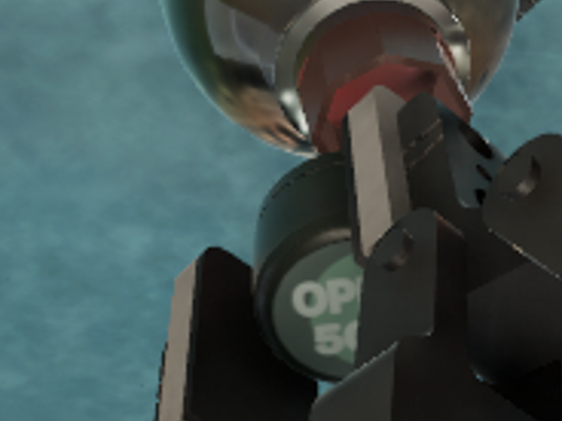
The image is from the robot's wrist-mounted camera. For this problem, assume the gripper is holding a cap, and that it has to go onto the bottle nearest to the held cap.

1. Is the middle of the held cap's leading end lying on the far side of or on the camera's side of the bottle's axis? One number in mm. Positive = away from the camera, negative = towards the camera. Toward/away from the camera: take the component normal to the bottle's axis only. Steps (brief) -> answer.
Leading end at x=354, y=232, bottle at x=392, y=126
Gap along the axis ≈ 7.9 mm
Pushed straight on, it lands at x=346, y=203
Its miss has a component of 60.6 px away from the camera
Scale that way ≈ 5.53 px/mm
Offset = 60.6 / 5.53 = 11.0 mm
Answer: +11.0
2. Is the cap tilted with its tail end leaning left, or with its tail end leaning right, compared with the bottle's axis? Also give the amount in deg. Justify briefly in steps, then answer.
Leading end at x=354, y=232
10 mm back along its center line: x=357, y=273
If it were straight, that would be at x=364, y=272
The difference has a component of 6.8 px left
At about 7.04 px/mm, that's 6.8 / 7.04 = 1.0 mm
Its tail end leans asin(1.0 / 10) = 6° that way, so its leading end points right
Answer: 6° left
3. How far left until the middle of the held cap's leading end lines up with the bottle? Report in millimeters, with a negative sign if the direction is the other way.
-9.9
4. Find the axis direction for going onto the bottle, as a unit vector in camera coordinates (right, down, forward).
[-0.18, -0.51, 0.84]
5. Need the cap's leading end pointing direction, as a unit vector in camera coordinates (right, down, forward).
[-0.08, -0.51, 0.86]
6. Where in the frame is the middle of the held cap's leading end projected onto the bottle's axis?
x=401, y=154
